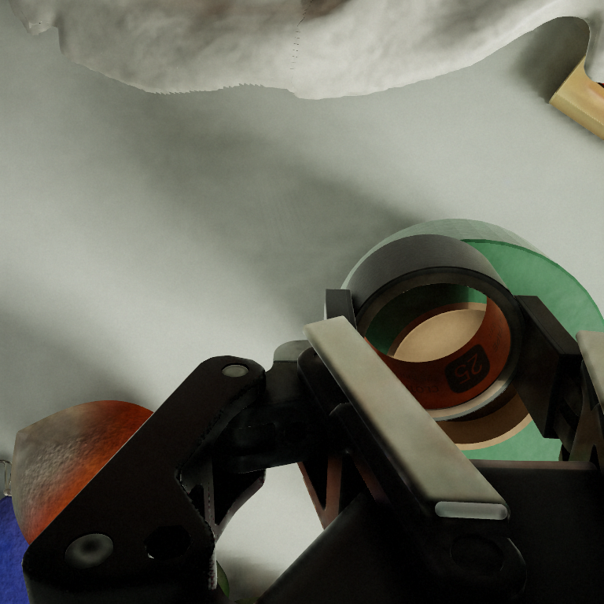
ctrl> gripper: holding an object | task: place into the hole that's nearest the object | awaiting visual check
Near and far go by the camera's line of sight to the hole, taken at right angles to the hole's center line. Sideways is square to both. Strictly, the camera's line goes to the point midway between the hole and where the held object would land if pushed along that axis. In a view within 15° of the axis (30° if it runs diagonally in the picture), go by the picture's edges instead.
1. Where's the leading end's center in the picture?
(421, 307)
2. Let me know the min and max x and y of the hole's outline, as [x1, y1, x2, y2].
[389, 309, 542, 443]
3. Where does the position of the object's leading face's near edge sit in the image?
(396, 237)
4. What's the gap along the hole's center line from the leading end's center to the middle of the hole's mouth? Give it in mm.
8.9 mm
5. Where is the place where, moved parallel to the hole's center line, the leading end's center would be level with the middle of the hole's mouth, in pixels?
(418, 298)
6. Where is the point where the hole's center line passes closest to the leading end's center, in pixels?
(469, 391)
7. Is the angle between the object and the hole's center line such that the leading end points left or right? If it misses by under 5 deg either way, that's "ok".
ok
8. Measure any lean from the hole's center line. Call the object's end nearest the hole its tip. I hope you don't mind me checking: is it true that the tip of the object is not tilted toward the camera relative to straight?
No
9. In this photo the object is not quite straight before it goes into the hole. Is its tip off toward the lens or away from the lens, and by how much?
Toward the lens, 9°
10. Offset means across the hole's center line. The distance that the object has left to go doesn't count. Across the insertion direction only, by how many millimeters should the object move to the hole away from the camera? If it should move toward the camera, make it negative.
+30.2 mm
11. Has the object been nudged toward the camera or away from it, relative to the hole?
Toward it
